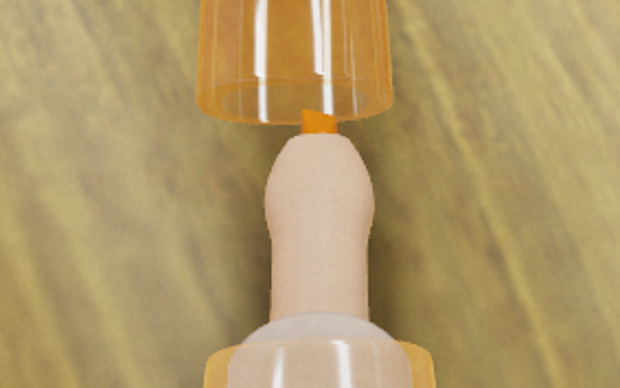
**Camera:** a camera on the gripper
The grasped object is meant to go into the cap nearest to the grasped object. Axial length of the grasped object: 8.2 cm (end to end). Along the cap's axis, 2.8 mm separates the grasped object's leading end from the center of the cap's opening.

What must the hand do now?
Swing the grasped object's rear end 10° away from the viewer, pivoting on its leading end. Shift the grasped object 3.0 mm to the left and 4.0 mm away from the viewer. Then slide it straight in.
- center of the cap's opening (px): x=294, y=102
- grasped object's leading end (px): x=318, y=110
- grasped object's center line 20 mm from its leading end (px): x=319, y=254
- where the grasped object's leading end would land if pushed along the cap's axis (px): x=318, y=89
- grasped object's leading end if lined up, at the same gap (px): x=295, y=122
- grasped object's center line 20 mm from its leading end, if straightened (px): x=322, y=265
